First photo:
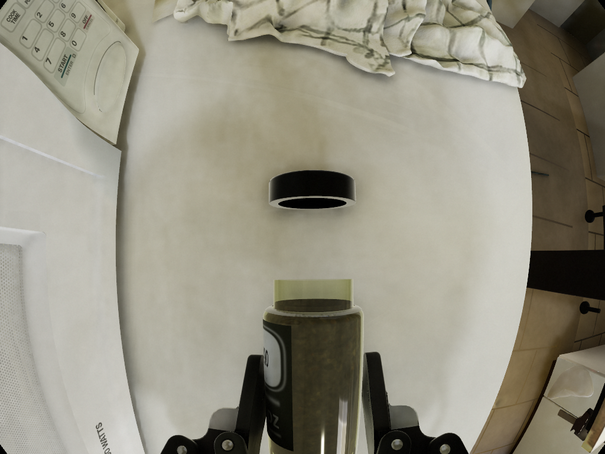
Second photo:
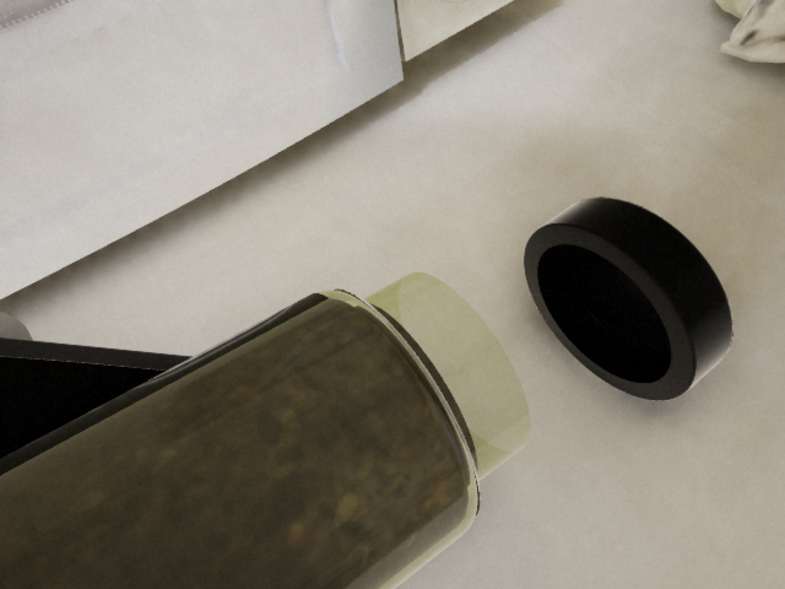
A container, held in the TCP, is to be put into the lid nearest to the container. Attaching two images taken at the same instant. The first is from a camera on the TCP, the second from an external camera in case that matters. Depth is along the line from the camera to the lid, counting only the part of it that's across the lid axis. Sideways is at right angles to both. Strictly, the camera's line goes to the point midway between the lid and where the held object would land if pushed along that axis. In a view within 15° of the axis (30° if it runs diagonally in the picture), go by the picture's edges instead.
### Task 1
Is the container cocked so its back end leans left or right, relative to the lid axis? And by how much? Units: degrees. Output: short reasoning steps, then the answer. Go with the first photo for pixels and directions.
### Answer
Leading end at (313, 279)
50 mm back along its center line: (313, 386)
If it were straight, that would be at (313, 380)
The difference has a component of 0.2 px right
At about 2.16 px/mm, that's 0.2 / 2.16 = 0.1 mm
Its back end leans asin(0.1 / 50) = 0° that way
=> 0°
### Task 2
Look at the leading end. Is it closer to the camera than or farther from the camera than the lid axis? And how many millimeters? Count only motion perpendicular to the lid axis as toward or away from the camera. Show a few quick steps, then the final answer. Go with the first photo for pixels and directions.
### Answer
The first photo: leading end at (313, 279), lid at (312, 204)
The second photo: leading end at (456, 362), lid at (597, 315)
Let g be the gap along the axis, d the offset away from the first photo's camera, and s the offset to the right in the first photo
s ≈ 0.1 mm
In the first photo it looks 32.6 mm out along the axis: 0.99 g + 0.16 d = 32.6
In the second photo it looks -8.1 mm across the axis (down is positive): 0.43 d + 0.9 s = -8.1
Solving: g = 36.0 mm, d = -19.0 mm
=> closer, 19.0 mm
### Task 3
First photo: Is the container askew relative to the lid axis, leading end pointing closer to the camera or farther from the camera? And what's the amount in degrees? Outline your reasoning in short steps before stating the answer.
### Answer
If it were straight, the container would be seen about 98° from end-on
It's seen about 91° from end-on
Its back end leans 98 - 91 = 7° closer to the camera, so its leading end points farther from the camera
=> farther, 7°
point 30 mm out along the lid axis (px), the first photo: (313, 262)
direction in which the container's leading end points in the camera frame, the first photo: [-0.01, -0.98, 0.19]
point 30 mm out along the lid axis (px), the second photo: (490, 398)
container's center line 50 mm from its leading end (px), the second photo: (177, 543)
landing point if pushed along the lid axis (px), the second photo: (605, 252)
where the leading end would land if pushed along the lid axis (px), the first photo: (312, 197)
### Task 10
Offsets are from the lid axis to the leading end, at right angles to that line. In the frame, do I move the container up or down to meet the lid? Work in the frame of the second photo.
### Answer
down
